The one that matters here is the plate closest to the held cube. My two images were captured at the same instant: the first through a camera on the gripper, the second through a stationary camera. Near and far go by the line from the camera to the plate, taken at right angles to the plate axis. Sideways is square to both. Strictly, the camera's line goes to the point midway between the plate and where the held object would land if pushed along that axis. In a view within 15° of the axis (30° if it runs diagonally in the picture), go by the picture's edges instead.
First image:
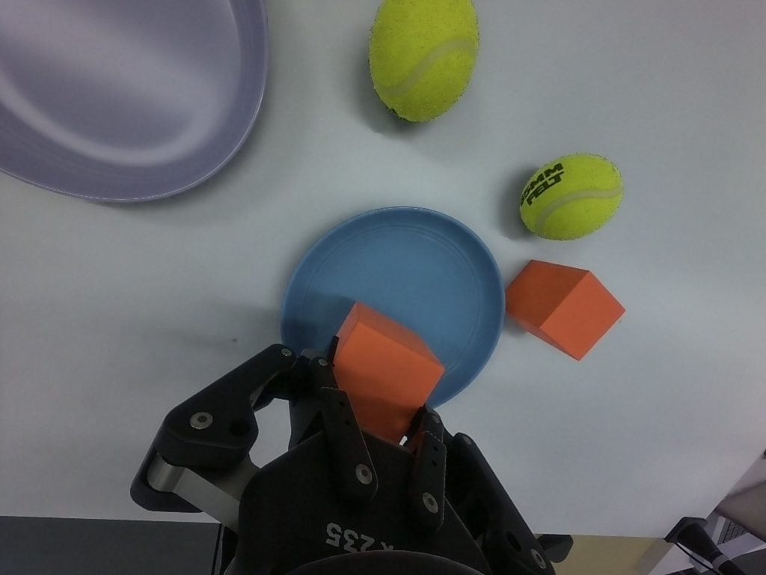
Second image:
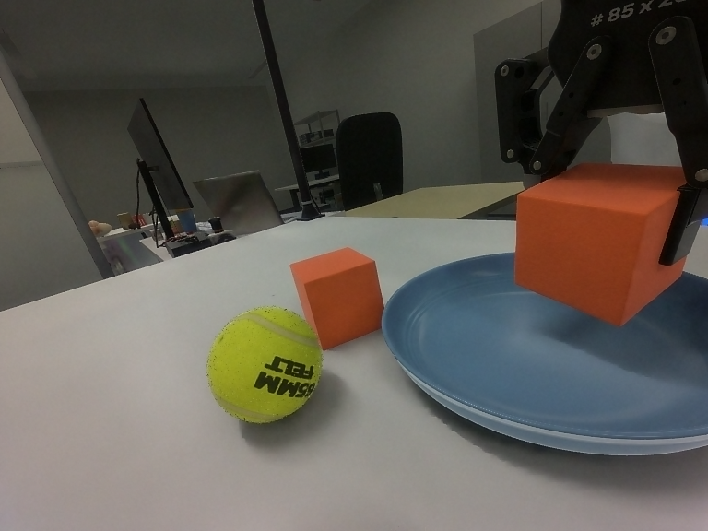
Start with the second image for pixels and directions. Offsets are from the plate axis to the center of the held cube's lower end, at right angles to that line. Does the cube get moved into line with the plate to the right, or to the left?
left
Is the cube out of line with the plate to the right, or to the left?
right
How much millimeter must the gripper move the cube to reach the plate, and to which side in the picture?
29.3 mm to the left
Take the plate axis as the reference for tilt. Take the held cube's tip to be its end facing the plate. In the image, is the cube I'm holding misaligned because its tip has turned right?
No
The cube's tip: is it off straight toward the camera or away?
Away, by 9°.
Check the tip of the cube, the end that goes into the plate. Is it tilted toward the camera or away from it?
Away from it
